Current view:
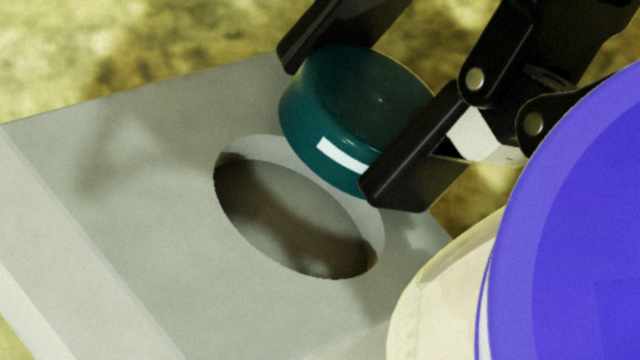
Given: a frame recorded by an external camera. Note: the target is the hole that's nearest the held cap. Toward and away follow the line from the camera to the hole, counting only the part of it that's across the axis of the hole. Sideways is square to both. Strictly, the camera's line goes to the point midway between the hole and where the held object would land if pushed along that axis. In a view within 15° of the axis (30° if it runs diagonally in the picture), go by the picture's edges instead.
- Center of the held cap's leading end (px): (351, 140)
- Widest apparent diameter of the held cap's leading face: 166 px
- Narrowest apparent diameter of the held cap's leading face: 94 px
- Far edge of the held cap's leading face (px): (376, 102)
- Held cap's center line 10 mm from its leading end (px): (371, 112)
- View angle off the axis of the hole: 52°
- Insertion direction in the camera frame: [-0.45, 0.66, 0.60]
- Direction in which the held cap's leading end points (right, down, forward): [-0.47, 0.66, 0.59]
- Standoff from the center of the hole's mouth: 3 mm
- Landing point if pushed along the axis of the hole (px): (345, 148)
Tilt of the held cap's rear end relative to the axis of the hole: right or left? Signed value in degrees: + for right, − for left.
1
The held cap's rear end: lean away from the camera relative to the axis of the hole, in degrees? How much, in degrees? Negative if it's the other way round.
1
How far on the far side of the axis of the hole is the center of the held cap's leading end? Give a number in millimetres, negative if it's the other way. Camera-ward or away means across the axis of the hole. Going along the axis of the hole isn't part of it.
29
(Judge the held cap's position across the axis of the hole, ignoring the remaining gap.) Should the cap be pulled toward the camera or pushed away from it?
pulled
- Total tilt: 2°
